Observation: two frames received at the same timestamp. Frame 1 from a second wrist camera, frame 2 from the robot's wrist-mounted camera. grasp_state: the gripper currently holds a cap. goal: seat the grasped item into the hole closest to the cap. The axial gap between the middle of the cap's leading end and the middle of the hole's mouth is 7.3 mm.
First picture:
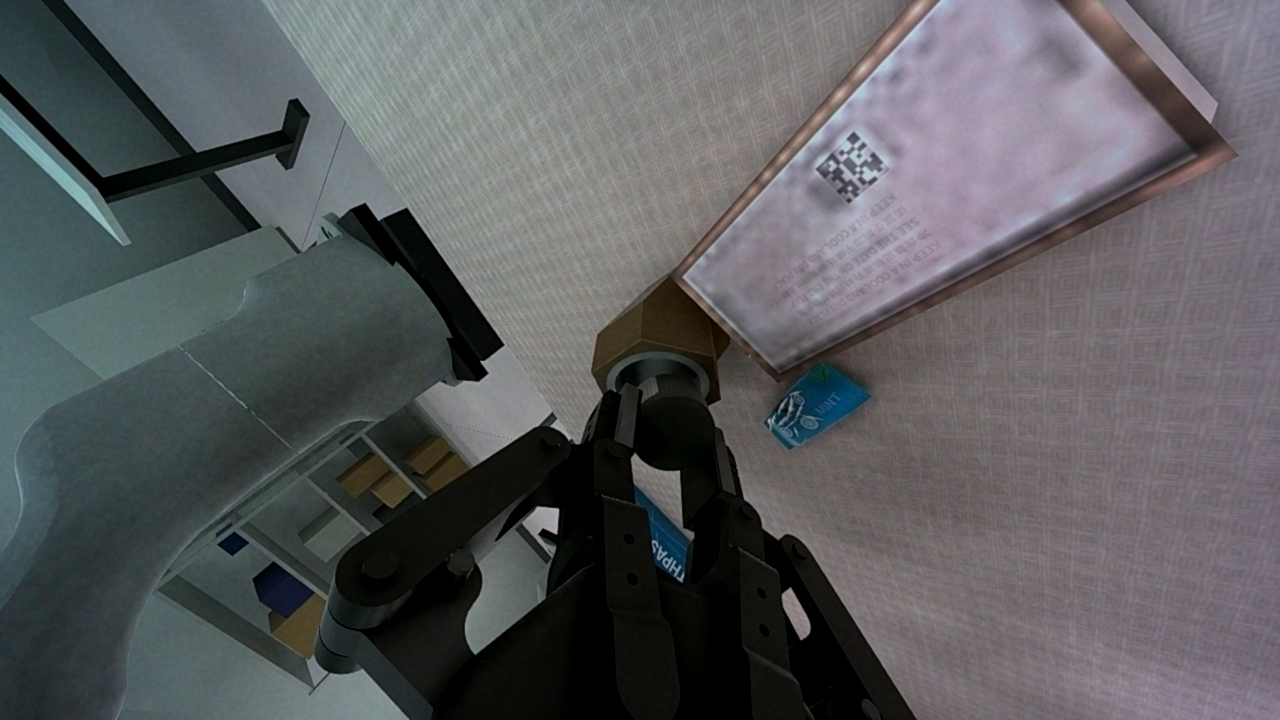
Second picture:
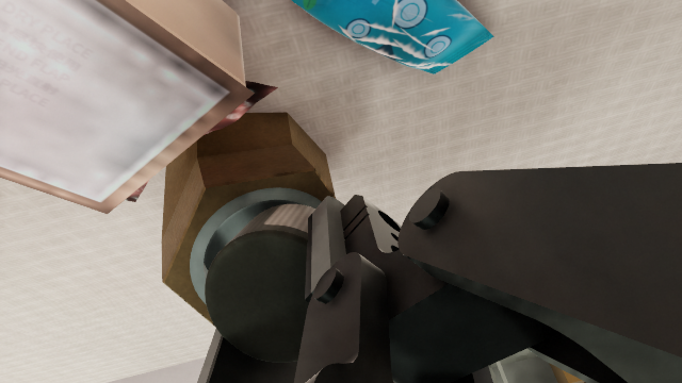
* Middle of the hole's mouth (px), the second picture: (270,259)
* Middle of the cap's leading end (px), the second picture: (295,259)
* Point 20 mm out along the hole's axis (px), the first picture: (656,428)
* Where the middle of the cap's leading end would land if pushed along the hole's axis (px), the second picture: (288,246)
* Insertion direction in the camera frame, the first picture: [0.05, -0.73, 0.68]
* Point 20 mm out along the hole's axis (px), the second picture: (289,302)
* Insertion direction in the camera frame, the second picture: [-0.36, -0.38, 0.85]
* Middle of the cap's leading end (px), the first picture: (666,407)
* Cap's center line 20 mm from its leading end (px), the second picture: (276,294)
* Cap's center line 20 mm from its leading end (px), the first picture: (672,431)

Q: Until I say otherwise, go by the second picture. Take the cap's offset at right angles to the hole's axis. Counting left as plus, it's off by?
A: -5.7 mm

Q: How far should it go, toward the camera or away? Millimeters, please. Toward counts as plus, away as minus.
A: -1.2 mm

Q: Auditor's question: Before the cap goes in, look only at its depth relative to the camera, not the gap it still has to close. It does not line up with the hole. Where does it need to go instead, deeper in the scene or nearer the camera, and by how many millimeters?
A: Deeper in the scene, 1.2 mm

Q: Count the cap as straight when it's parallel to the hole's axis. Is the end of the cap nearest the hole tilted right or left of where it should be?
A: right

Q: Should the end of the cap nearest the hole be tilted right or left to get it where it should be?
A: left
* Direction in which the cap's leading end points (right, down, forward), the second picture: [0.10, -0.23, 0.97]
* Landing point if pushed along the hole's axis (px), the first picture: (667,393)

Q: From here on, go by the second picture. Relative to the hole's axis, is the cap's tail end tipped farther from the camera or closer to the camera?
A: Closer

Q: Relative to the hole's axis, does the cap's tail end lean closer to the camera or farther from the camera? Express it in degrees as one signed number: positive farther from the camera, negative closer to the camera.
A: -20
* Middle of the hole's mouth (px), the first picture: (657,387)
